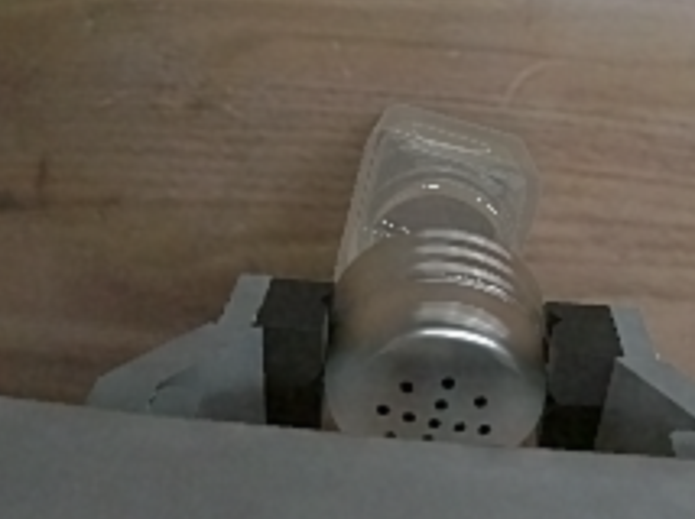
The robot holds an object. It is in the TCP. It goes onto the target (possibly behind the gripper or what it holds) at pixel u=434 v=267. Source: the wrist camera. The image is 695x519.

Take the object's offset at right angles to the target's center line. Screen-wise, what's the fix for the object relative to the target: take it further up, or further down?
Take it further up on the screen.
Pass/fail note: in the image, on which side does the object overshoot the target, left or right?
Right
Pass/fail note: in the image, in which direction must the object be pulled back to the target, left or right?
Left
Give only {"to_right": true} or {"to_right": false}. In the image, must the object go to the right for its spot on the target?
{"to_right": false}
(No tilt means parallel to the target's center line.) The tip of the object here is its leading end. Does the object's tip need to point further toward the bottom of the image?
Yes
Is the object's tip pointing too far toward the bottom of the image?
No
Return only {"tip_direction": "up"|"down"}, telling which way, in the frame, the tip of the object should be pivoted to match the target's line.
{"tip_direction": "down"}
